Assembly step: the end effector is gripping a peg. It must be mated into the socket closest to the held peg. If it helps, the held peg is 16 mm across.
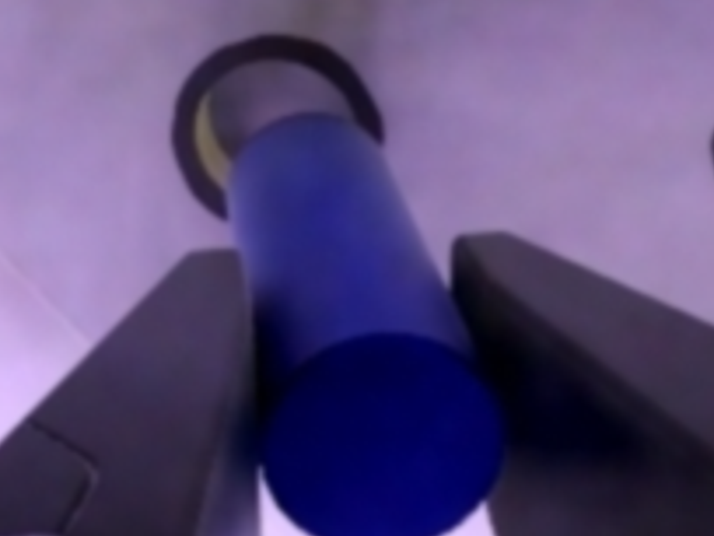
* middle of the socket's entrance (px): (275, 139)
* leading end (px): (309, 190)
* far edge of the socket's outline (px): (252, 211)
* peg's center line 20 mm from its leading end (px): (332, 270)
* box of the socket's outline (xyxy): [193, 60, 359, 215]
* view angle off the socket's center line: 22.9°
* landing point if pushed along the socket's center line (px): (320, 151)
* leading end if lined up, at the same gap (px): (261, 176)
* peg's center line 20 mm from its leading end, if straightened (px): (280, 284)
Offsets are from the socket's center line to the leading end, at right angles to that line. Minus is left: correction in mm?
-4.7 mm
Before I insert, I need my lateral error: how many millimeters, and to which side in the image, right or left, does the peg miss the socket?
4.7 mm, right
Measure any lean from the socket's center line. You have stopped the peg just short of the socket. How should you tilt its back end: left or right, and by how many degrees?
Left, 10.5°
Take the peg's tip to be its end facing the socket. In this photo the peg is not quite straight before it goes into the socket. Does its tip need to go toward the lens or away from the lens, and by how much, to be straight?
Toward the lens, 7.6°
